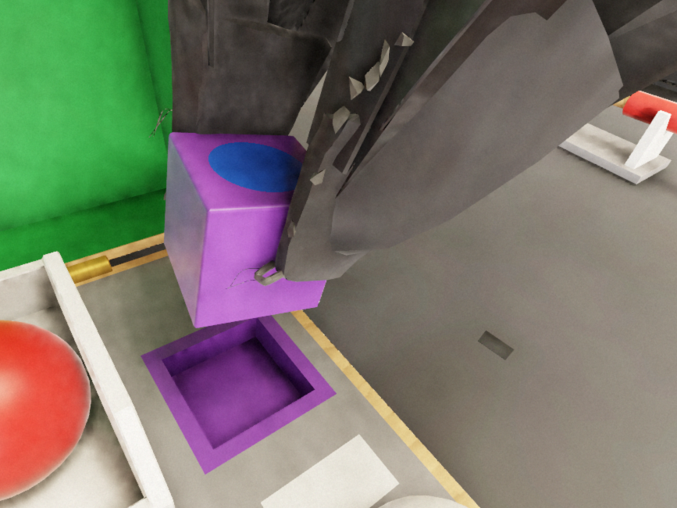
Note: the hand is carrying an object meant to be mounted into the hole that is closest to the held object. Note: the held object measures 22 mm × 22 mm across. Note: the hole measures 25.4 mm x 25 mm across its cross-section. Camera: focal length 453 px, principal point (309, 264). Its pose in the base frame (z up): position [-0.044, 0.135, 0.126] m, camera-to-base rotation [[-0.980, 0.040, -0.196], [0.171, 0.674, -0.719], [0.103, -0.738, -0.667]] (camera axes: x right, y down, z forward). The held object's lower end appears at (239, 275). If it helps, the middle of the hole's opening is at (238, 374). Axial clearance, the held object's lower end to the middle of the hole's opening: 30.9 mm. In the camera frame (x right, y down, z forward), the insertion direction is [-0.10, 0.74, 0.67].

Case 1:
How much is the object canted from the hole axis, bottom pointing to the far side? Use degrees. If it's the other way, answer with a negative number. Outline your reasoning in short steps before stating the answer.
Bottom at (239, 275)
20 mm back along its center line: (257, 177)
If it were straight, that would be at (239, 178)
The difference has a component of 3.4 px to the far side
At about 3.54 px/mm, that's 3.4 / 3.54 = 1.0 mm
Its back end leans asin(1.0 / 20) = 3° that way, so its bottom points to the near side
Answer: -3

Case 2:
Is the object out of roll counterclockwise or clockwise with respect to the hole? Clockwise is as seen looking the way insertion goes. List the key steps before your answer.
Across its bottom, its midline runs from (177, 283) to (293, 268)
Matched to the hole, that would run from (180, 290) to (289, 262)
So it's rolled about 10° clockwise
Answer: clockwise

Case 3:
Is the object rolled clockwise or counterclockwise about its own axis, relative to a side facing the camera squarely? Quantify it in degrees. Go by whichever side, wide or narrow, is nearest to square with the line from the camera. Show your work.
Across its bottom, its midline runs from (177, 283) to (293, 268)
Square to the camera, that would run from (176, 264) to (299, 285)
So it's rolled about 26° counterclockwise
Answer: counterclockwise, 26°

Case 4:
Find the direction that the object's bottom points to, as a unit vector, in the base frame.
[0.14, 0.04, -0.99]

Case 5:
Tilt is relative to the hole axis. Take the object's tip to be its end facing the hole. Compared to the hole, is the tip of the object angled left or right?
Left.

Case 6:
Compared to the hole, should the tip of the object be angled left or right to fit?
Right.
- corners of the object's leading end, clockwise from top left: (162, 243), (272, 234), (319, 308), (194, 331)
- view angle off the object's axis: 49°
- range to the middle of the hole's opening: 10.6 cm
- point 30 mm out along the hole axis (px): (237, 278)
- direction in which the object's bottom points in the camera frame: [-0.23, 0.76, 0.60]
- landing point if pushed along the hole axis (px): (239, 374)
